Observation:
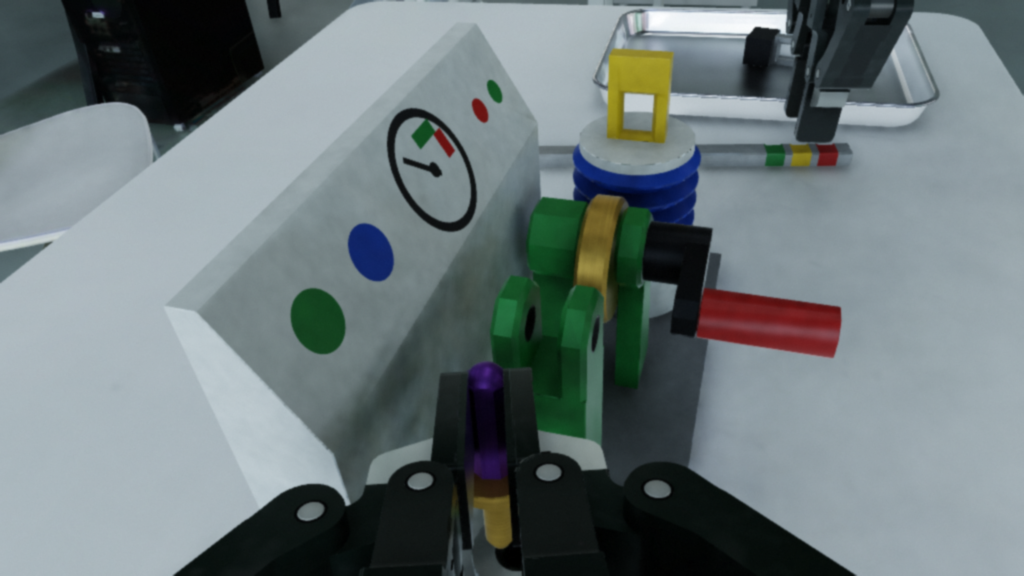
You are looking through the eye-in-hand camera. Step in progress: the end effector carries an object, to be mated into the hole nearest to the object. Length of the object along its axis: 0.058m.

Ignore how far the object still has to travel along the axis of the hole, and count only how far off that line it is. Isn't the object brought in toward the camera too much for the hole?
Yes
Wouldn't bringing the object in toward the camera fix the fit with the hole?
No
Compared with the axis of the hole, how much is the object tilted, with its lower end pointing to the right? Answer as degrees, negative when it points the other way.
-1
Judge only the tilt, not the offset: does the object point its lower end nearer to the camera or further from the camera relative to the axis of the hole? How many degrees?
10° nearer
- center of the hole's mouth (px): [517, 550]
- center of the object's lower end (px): [501, 542]
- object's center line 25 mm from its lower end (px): [494, 472]
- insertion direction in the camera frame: [0.06, 0.78, 0.63]
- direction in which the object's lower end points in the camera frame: [0.06, 0.88, 0.48]
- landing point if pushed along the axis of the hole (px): [503, 557]
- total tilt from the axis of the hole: 10°
